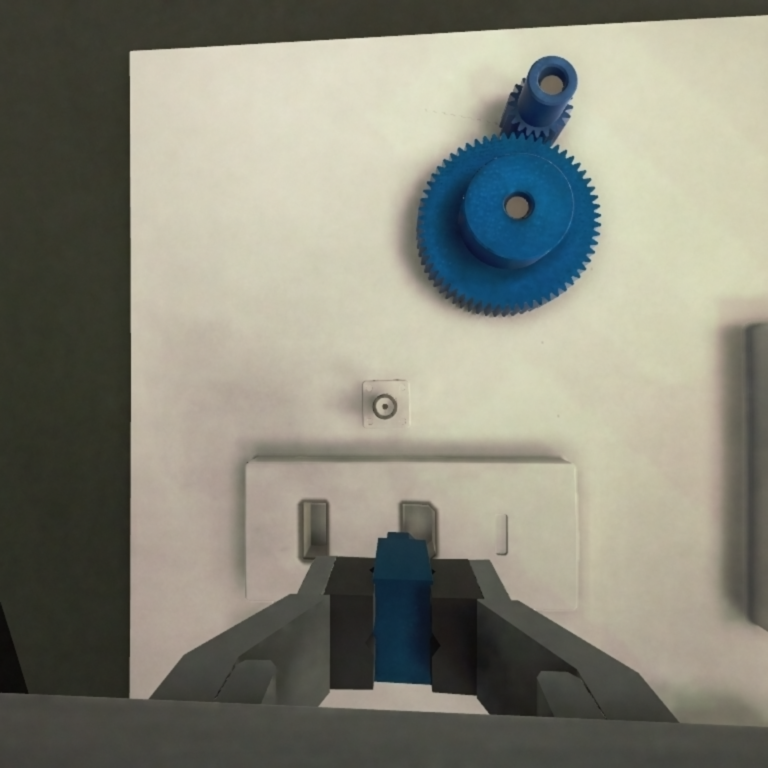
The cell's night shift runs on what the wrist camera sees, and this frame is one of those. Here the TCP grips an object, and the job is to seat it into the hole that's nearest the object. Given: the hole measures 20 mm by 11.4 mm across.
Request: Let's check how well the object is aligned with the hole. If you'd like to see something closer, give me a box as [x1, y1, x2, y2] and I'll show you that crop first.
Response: [320, 420, 540, 640]
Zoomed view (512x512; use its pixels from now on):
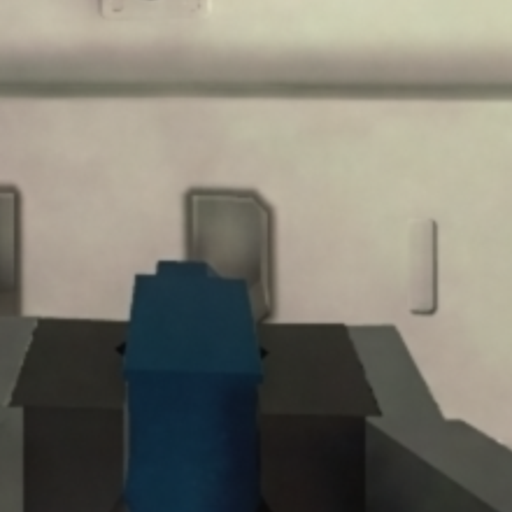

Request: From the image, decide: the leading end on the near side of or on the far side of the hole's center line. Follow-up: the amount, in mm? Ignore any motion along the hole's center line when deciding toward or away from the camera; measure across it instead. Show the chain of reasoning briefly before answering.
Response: Leading end at (189, 330), hole at (231, 263)
Gap along the axis ≈ 26.5 mm
Pushed straight in, it lands at (189, 240)
Its miss has a component of 24.3 px to the near side
Scale that way ≈ 6.67 px/mm
Offset = 24.3 / 6.67 = 3.6 mm
=> Near side, 3.6 mm

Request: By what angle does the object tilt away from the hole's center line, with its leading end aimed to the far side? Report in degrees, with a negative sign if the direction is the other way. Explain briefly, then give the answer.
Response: If it were straight, the object would be seen about 27° from end-on
It's seen about 29° from end-on
Its back end leans 29 - 27 = 2° to the far side, so its leading end points to the near side
=> -2

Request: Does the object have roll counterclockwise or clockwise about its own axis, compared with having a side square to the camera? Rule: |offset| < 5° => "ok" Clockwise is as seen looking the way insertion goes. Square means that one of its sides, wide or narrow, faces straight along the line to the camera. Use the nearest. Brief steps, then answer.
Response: Across its leading end, its midline runs from (156, 330) to (223, 331)
Square to the camera, that would run from (156, 330) to (223, 330)
So it's rolled about 1° clockwise
=> ok

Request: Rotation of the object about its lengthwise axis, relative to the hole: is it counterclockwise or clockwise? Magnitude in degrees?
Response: Clockwise, 1°

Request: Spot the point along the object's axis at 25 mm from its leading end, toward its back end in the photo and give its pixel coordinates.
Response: (193, 487)

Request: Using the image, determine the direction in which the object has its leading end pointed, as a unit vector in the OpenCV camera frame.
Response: [0.04, -0.02, 1.00]
